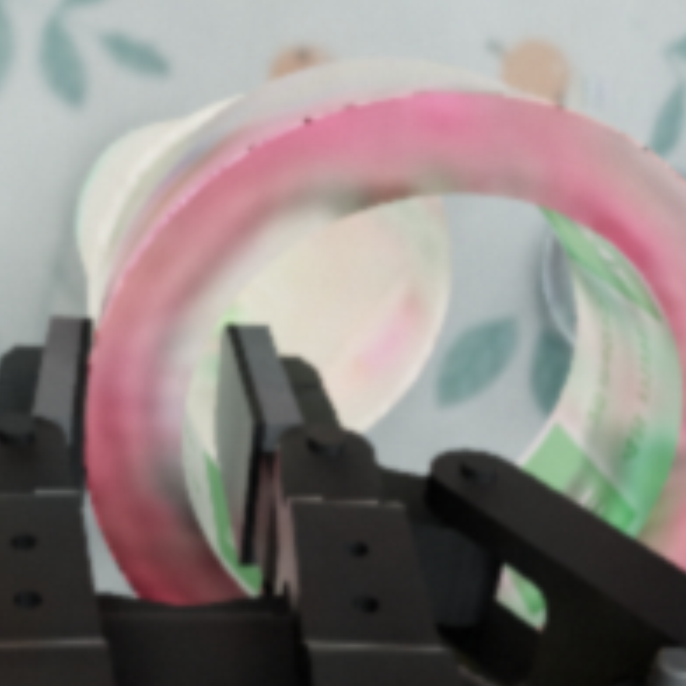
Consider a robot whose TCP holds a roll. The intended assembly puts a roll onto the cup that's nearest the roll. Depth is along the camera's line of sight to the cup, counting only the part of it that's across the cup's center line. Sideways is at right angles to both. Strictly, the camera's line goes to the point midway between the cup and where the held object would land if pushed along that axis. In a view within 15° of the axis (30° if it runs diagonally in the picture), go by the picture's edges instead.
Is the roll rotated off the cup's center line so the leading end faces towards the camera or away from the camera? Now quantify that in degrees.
10 degrees away
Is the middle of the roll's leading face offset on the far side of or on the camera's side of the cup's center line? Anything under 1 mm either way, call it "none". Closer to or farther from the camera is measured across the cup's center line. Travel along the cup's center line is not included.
far side
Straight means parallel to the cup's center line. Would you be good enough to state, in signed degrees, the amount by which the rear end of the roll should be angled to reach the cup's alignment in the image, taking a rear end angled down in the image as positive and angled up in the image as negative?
-10°
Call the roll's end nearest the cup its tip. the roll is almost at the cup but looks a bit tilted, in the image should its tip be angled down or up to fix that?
its tip should be angled down.
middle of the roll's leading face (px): x=382, y=345
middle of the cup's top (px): x=282, y=285
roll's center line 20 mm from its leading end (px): x=407, y=385
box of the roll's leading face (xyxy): [100, 58, 644, 588]
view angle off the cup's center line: 25 degrees
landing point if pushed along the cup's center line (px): x=334, y=315
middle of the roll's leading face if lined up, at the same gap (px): x=327, y=313
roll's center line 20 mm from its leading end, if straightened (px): x=434, y=376
